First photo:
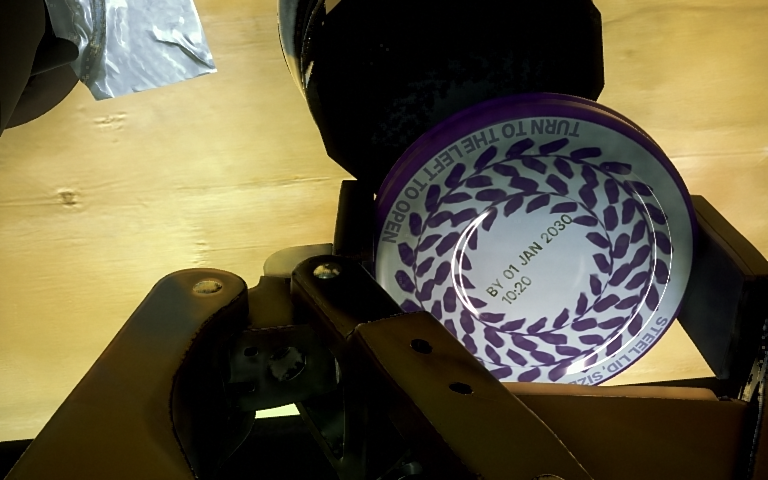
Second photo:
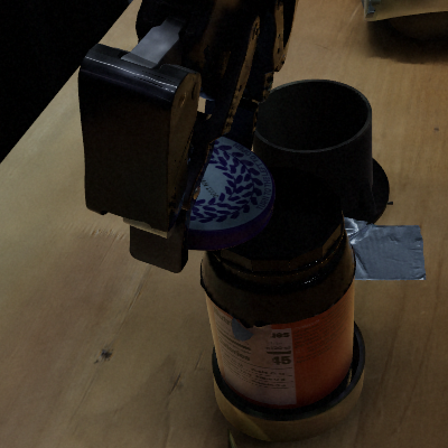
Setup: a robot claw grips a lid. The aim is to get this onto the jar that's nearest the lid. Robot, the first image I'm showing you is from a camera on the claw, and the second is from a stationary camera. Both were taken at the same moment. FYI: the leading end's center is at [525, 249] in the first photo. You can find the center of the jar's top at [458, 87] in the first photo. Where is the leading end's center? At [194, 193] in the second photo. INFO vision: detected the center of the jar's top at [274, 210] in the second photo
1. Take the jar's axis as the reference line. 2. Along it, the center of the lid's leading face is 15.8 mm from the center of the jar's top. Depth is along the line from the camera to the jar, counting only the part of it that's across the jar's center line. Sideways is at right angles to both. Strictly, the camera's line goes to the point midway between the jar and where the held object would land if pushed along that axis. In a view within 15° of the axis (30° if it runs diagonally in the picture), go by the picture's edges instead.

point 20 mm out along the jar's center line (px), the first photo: [478, 140]
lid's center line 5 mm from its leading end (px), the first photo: [529, 260]
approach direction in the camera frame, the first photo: [-0.10, -0.62, 0.78]
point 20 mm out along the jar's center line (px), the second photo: [271, 176]
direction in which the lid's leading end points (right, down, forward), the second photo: [-0.24, 0.72, 0.66]
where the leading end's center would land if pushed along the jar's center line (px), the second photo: [199, 220]
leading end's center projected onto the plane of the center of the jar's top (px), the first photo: [507, 205]

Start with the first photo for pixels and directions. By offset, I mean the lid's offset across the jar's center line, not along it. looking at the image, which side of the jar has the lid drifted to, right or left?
right

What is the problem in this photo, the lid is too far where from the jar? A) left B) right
B

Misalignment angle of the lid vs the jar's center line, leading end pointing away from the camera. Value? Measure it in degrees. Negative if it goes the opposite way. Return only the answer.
15

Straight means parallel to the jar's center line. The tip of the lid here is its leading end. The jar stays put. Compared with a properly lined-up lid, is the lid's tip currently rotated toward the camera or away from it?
The tip is rotated 15° away from the camera.

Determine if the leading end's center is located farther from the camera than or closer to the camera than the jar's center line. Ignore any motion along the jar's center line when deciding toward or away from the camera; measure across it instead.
farther

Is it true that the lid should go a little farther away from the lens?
No
